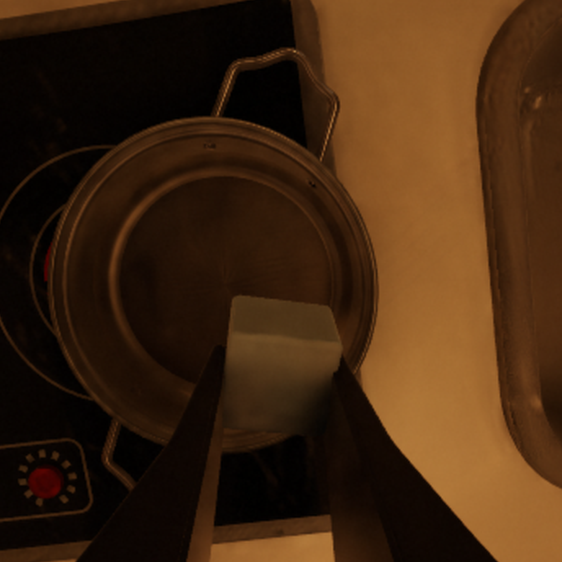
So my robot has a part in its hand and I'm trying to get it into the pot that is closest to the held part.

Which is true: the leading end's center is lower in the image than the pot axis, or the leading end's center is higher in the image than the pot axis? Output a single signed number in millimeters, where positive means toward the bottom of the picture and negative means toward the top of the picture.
10
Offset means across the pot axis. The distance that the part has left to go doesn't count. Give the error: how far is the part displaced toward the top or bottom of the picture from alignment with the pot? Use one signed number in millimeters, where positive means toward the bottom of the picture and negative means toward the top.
+10 mm
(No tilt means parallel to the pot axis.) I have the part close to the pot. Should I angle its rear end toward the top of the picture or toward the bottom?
Top
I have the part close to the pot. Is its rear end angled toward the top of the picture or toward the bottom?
Bottom
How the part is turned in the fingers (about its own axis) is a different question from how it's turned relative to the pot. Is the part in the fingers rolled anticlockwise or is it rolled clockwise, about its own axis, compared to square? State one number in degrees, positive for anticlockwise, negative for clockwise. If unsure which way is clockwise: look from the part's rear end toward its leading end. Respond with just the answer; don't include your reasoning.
-5
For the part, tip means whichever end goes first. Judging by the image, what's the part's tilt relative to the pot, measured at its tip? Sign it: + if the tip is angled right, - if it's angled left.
-4°
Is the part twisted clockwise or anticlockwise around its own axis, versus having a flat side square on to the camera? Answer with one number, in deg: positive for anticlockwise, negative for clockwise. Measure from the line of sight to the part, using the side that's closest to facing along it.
-11
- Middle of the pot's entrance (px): [211, 293]
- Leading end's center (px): [276, 342]
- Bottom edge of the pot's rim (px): [214, 449]
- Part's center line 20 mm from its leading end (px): [279, 381]
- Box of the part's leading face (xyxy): [223, 292, 332, 387]
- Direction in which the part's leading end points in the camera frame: [-0.05, -0.40, 0.91]
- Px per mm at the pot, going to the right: 3.3
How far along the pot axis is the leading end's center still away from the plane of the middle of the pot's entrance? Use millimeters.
Unclear from nearly end-on: probably 22 to 41 mm. A side view would help.
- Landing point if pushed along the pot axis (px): [281, 325]
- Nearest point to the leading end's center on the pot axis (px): [193, 303]
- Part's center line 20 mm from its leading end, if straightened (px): [271, 358]
